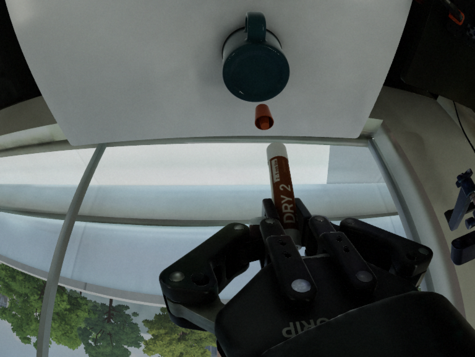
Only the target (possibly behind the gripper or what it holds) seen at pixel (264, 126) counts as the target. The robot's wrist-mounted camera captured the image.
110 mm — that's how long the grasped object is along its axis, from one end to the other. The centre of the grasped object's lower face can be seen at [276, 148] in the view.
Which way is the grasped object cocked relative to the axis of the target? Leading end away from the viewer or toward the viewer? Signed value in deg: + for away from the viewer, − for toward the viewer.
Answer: 1
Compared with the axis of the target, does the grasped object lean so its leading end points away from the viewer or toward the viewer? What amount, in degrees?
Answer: 1 degree away
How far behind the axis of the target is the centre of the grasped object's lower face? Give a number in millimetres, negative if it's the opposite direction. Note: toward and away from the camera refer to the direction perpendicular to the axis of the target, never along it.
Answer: 3.8
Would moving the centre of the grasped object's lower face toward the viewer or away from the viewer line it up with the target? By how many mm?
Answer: 3.8 mm toward
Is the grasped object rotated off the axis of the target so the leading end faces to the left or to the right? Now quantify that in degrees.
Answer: 1 degree right
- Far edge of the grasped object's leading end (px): [277, 155]
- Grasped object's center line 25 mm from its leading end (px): [279, 170]
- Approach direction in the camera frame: [-0.02, -0.79, 0.61]
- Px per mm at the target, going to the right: 1.0
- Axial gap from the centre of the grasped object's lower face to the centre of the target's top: 28.5 mm
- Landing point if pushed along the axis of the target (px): [272, 128]
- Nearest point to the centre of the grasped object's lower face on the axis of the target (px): [268, 147]
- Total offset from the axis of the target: 7.5 mm
